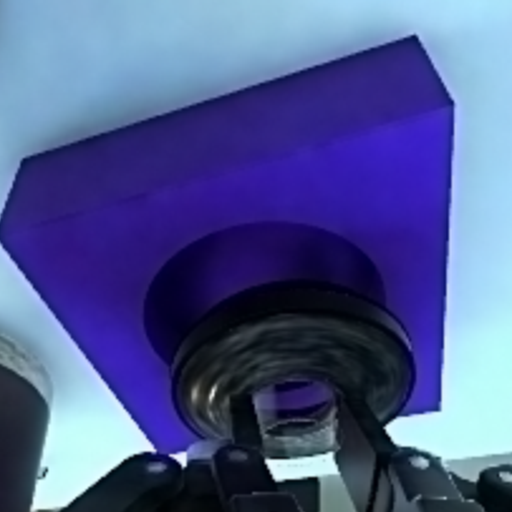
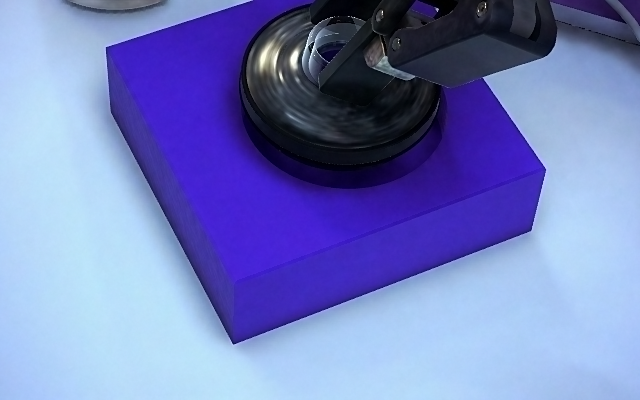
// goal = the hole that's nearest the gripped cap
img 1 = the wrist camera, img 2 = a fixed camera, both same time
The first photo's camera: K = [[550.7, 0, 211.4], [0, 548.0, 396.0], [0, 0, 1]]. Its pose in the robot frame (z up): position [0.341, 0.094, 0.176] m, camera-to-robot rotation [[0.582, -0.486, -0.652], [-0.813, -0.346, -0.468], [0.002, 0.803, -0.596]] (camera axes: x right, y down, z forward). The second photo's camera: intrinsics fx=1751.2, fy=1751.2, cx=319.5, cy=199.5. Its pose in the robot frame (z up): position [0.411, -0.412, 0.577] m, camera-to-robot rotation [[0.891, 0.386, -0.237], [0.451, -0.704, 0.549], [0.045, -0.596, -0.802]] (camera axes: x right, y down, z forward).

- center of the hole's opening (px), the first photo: (263, 322)
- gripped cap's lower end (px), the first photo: (287, 360)
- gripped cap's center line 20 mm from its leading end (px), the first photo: (292, 407)
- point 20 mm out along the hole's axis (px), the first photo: (266, 367)
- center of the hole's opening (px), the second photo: (344, 106)
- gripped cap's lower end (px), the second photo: (338, 100)
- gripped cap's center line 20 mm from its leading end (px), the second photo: (342, 66)
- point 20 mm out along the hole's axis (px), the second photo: (347, 73)
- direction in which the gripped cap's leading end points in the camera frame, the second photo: [-0.07, 0.60, 0.80]
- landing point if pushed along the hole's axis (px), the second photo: (336, 121)
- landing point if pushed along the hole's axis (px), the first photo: (283, 331)
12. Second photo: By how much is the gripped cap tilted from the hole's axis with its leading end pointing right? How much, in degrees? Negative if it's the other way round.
-1
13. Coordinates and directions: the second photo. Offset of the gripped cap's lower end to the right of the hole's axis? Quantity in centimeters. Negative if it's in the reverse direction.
-0.25
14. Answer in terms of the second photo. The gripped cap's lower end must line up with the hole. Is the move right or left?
right
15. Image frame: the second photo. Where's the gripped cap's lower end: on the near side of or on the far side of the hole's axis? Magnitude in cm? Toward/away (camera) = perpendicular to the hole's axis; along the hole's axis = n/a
0.84 cm to the near side
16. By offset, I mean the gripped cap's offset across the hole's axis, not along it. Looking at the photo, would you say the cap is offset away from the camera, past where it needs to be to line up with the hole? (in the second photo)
No
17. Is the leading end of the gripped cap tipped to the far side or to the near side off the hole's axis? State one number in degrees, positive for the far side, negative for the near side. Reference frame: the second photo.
0
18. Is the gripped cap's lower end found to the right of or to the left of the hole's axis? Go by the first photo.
right
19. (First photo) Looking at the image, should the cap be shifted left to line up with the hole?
Yes
